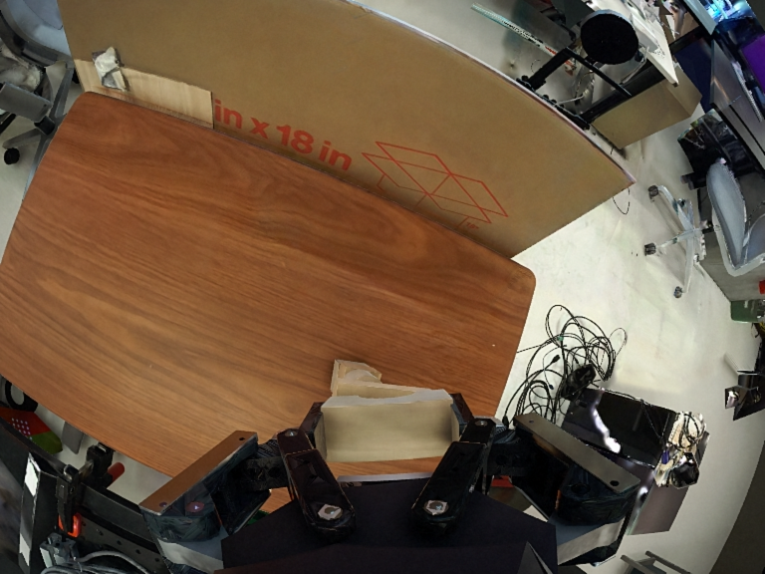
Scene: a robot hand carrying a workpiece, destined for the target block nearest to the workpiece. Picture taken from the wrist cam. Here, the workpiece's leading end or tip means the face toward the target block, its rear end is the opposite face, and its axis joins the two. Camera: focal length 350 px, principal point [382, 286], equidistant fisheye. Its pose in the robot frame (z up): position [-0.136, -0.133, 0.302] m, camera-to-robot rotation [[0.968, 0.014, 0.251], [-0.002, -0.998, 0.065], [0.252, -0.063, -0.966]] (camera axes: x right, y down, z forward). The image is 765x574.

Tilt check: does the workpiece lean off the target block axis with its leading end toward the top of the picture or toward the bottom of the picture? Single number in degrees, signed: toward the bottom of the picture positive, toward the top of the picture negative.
4
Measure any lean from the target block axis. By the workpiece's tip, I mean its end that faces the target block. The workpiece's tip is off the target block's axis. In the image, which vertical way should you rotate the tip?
Up
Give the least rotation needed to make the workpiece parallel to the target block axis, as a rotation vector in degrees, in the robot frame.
[4, 16, 0]
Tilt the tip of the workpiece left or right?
Left
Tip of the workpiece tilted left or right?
Right
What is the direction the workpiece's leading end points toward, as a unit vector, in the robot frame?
[0.27, -0.07, -0.96]
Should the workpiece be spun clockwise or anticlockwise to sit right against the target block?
clockwise
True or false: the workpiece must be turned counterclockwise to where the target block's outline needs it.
False
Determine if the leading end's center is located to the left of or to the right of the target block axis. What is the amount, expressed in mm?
Left, 2 mm
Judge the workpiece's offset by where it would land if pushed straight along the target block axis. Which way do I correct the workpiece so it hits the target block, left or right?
right
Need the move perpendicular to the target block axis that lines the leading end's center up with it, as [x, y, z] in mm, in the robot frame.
[1.7, 0.1, 0.0]
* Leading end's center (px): [388, 418]
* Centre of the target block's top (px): [386, 412]
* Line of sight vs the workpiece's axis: 14°
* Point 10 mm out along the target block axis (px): [391, 417]
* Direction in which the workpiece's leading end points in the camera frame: [0.02, 0.14, 0.99]
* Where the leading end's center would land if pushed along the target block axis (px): [383, 412]
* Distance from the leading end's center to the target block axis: 2 mm
